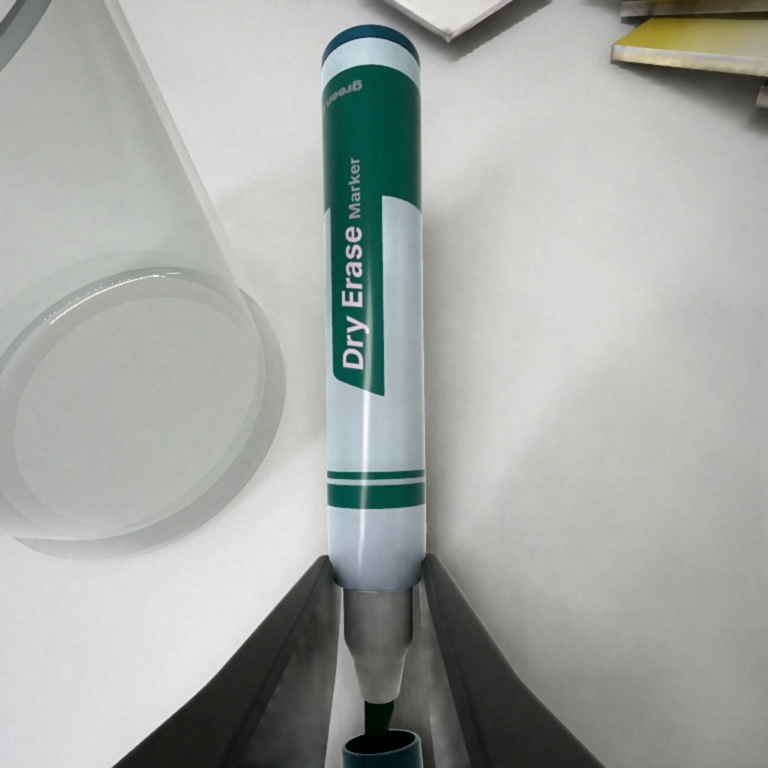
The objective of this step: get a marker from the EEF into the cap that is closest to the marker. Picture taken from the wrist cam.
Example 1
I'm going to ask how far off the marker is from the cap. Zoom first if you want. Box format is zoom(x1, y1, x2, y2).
zoom(170, 468, 470, 768)
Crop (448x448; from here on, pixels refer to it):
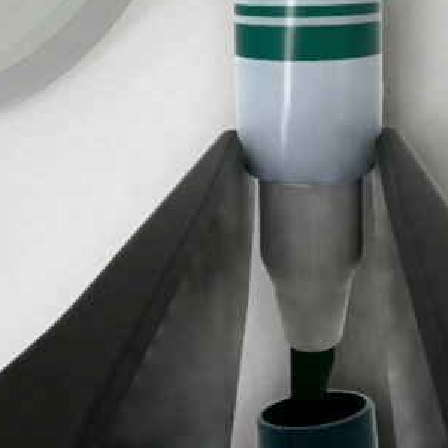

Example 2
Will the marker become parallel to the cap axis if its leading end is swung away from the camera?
No

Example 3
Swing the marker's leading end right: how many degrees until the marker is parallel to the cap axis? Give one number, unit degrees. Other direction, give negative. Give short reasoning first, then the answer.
Leading end at (310, 392)
30 mm back along its center line: (307, 104)
If it were straight, that would be at (287, 101)
The difference has a component of 18.3 px right
At about 8.41 px/mm, that's 18.3 / 8.41 = 2.2 mm
Its rear end leans asin(2.2 / 30) = 4° that way, so its leading end points left
So: 4

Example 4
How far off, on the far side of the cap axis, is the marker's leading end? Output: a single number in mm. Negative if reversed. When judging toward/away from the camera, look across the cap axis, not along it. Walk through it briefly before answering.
Leading end at (310, 392), cap at (314, 408)
Gap along the axis ≈ 3.8 mm
Pushed straight in, it lands at (314, 435)
Its miss has a component of 27.1 px toward the camera
Scale that way ≈ 2.94 px/mm
Offset = 27.1 / 2.94 = 9.2 mm
So: -9.2
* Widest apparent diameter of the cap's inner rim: 106 px
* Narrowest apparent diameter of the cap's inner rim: 33 px
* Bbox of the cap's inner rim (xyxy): [261, 391, 366, 427]
